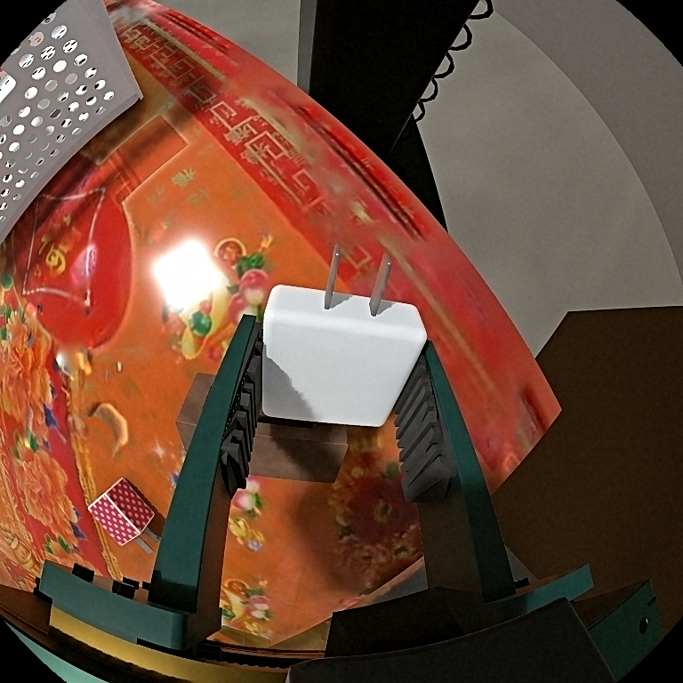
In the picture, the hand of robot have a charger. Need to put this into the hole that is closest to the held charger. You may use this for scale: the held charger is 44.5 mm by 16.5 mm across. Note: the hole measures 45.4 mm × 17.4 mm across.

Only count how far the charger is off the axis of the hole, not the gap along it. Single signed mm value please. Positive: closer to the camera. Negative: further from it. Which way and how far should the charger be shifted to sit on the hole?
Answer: -4.7
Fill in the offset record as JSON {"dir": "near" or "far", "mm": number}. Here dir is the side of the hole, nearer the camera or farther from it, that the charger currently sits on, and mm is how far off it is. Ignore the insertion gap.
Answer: {"dir": "near", "mm": 4.7}
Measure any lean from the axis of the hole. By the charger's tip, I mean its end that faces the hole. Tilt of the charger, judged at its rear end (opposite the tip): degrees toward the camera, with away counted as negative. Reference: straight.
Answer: 5°
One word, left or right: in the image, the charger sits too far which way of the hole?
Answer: right
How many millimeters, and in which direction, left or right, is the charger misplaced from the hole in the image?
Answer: 24.3 mm, right
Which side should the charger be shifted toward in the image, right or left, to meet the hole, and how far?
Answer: Left, 24.3 mm
